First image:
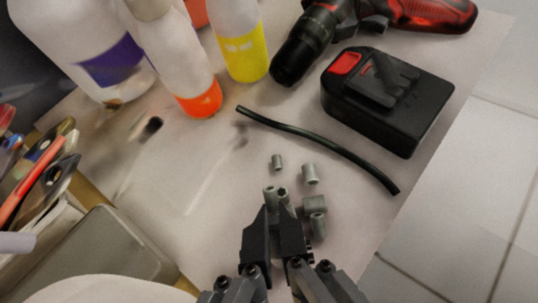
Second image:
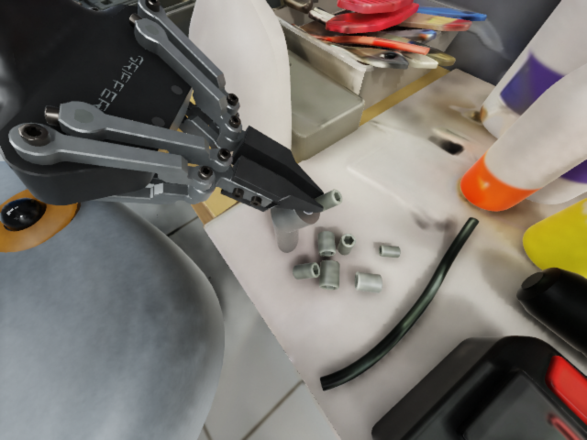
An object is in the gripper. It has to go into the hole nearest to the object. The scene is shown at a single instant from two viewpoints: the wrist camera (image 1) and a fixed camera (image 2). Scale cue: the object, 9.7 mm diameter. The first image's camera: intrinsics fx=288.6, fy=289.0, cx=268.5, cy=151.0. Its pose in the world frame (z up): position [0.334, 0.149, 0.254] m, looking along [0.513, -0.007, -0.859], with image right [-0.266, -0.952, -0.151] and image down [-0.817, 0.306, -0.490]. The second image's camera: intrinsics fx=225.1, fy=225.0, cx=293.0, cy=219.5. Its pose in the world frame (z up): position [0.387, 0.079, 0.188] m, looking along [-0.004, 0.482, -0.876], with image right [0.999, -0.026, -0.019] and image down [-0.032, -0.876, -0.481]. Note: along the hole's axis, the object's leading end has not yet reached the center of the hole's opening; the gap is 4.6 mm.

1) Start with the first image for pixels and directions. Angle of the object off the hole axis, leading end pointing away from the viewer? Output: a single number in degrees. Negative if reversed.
2
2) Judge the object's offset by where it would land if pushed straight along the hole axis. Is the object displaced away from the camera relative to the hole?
Yes
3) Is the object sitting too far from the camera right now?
Yes
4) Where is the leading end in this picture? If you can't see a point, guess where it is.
(273, 209)
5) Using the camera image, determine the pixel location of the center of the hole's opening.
(275, 219)
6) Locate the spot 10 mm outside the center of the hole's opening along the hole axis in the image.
(272, 206)
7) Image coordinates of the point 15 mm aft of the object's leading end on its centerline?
(269, 190)
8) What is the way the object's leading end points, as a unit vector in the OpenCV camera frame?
[0.18, 0.93, 0.31]
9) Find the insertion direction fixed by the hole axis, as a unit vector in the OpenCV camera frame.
[0.20, 0.94, 0.27]
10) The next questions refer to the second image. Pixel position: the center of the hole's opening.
(306, 204)
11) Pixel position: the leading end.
(317, 205)
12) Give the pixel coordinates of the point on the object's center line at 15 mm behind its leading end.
(335, 197)
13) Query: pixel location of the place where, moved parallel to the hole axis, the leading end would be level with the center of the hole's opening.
(312, 207)
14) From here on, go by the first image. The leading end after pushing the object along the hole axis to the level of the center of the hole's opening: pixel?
(274, 215)
